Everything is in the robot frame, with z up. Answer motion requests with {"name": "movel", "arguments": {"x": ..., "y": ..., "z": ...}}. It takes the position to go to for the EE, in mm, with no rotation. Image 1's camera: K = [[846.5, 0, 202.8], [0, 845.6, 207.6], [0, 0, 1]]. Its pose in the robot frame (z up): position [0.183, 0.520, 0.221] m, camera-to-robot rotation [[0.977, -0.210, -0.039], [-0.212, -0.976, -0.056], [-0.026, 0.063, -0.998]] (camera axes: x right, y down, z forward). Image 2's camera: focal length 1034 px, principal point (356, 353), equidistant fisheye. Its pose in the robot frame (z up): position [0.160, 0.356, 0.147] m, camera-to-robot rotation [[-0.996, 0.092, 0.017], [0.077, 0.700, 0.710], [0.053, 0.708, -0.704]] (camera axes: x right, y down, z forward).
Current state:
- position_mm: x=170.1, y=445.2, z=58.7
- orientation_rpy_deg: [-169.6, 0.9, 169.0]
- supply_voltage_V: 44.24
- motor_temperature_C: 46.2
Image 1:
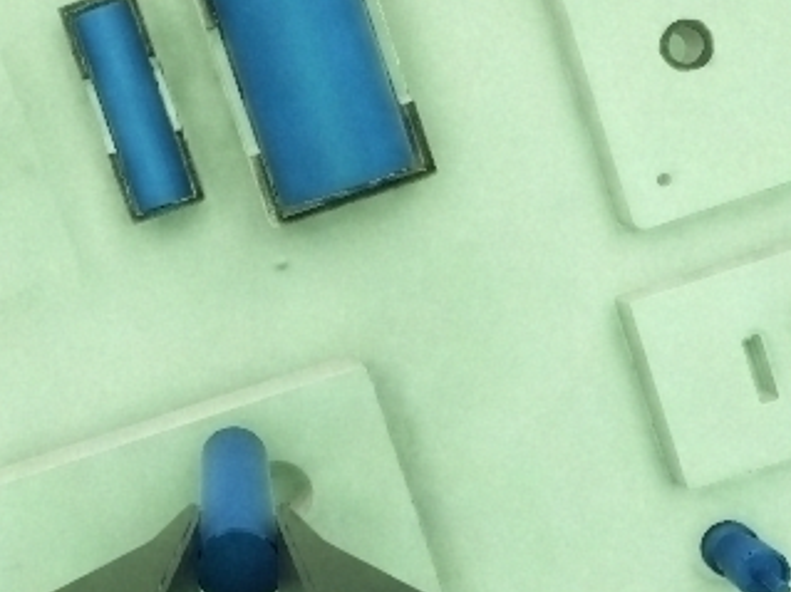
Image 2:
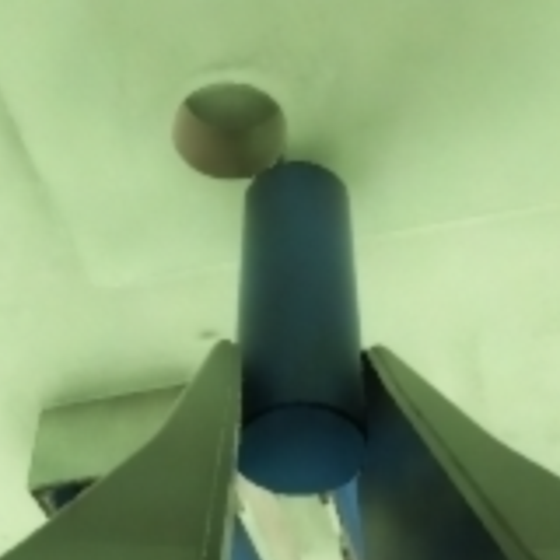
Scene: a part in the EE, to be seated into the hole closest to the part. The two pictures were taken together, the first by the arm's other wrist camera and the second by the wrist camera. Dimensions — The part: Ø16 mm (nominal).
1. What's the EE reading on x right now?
170.1
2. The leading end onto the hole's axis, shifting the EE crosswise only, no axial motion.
{"name": "movel", "arguments": {"x": 178.5, "y": 433.0, "z": 58.7}}
